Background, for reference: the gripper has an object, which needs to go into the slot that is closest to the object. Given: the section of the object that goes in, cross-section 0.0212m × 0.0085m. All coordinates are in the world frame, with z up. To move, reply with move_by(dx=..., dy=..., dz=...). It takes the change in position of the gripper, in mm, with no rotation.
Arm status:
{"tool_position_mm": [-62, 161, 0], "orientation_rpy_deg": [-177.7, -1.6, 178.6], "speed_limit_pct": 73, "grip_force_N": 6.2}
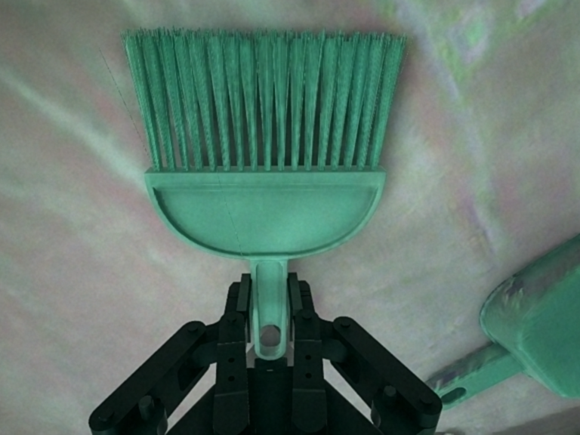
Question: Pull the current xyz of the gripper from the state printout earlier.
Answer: [-62, 161, 0]
